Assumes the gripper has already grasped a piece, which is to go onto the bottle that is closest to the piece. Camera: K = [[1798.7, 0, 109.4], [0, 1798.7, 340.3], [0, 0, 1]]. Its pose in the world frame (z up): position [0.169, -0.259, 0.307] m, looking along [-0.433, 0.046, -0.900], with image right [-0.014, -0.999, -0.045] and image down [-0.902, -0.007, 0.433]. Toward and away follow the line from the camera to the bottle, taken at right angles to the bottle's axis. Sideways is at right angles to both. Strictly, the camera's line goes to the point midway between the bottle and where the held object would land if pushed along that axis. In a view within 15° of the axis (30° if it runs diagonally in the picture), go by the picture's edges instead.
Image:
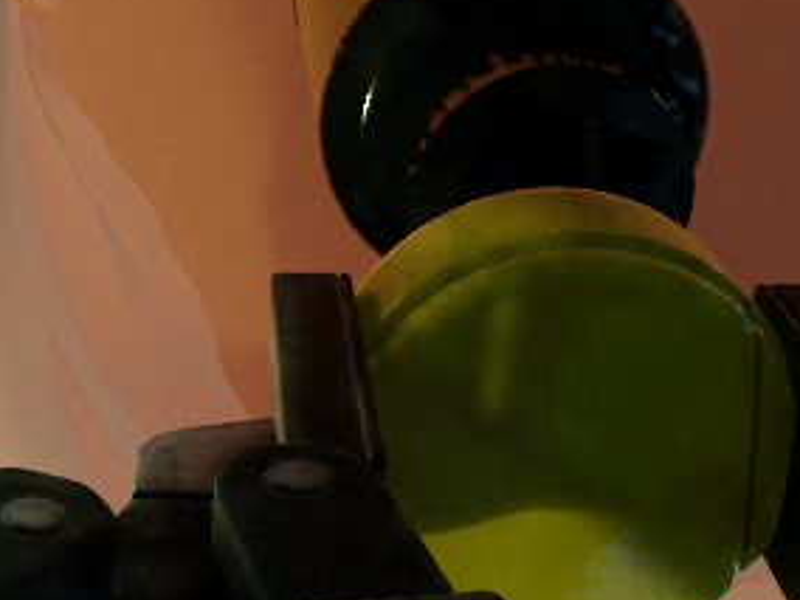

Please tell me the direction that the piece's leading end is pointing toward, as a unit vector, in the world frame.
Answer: [-0.02, 0.01, -1.00]

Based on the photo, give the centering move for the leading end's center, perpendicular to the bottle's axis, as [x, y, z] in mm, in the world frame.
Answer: [1.8, -8.9, 0.0]

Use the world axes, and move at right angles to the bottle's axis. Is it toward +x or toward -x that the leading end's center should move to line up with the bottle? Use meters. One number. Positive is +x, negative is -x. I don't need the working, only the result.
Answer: 0.002

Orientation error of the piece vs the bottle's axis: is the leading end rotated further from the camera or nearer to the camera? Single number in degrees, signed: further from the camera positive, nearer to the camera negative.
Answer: 1

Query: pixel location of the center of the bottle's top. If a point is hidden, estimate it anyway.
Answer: (551, 200)

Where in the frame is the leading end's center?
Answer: (536, 386)

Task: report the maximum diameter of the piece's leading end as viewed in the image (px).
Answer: 432

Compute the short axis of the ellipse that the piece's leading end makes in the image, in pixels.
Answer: 372

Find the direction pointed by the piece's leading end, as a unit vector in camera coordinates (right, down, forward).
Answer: [0.03, -0.42, 0.91]

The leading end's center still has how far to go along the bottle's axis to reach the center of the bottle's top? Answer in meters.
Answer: 0.044 m

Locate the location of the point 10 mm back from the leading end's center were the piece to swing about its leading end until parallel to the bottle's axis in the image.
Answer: (555, 437)

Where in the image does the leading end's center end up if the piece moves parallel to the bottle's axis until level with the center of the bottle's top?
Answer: (472, 214)
